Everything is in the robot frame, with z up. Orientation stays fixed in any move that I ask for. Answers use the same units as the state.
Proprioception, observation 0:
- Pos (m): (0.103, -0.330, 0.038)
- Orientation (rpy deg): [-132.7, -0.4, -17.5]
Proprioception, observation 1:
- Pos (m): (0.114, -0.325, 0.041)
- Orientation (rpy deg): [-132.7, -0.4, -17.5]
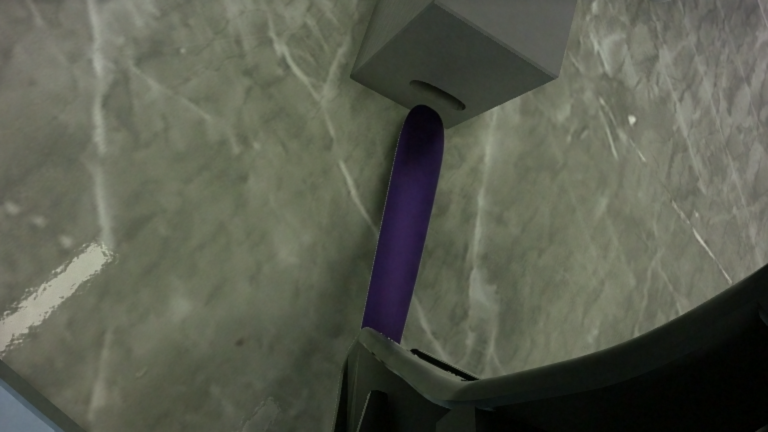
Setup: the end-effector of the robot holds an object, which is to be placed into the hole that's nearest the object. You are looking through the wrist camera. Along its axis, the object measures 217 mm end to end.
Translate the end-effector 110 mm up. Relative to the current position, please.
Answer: (0.000, 0.000, 0.110)
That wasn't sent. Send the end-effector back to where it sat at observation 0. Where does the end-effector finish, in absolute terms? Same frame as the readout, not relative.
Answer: (0.103, -0.330, 0.038)
